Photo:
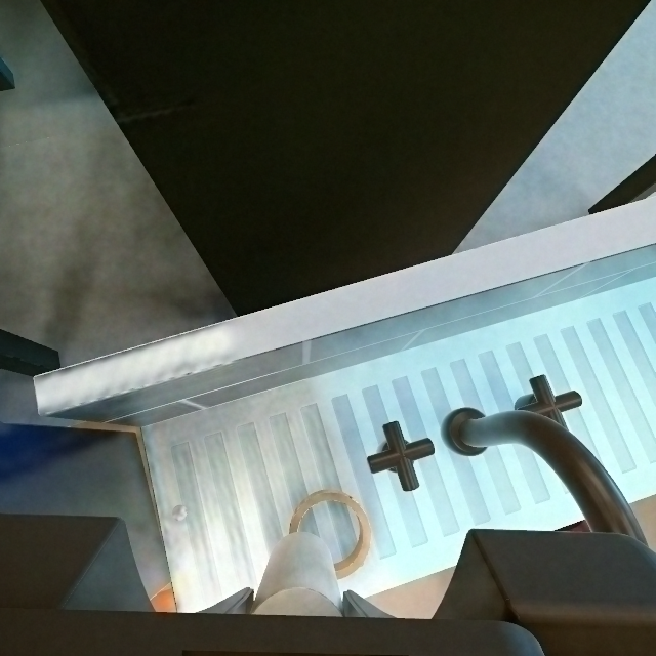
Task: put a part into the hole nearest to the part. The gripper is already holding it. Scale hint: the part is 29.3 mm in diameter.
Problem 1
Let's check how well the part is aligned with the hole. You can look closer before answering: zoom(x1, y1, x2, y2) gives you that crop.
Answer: zoom(180, 436, 400, 656)
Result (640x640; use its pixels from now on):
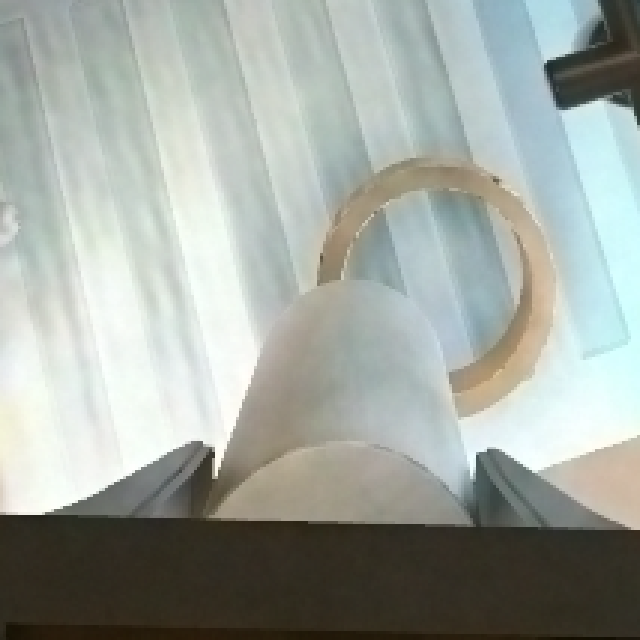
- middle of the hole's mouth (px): [437, 290]
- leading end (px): [350, 379]
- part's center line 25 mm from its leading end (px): [348, 424]
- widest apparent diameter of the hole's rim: 208 px
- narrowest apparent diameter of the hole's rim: 191 px
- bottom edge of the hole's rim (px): [438, 396]
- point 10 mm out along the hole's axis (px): [441, 302]
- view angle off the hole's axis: 11 deg
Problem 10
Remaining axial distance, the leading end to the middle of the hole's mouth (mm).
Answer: Unclear when looking along the axis: roughly 12 to 37 mm. A look from the side would settle it.
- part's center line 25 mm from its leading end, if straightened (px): [350, 426]
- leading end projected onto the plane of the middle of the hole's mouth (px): [351, 356]
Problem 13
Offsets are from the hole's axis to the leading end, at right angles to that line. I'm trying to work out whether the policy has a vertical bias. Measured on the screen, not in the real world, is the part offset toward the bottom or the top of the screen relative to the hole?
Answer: Bottom
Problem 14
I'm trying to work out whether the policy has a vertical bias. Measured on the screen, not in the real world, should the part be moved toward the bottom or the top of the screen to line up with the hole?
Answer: Top
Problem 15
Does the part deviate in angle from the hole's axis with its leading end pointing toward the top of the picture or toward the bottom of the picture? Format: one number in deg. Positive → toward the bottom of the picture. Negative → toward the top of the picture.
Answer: 1
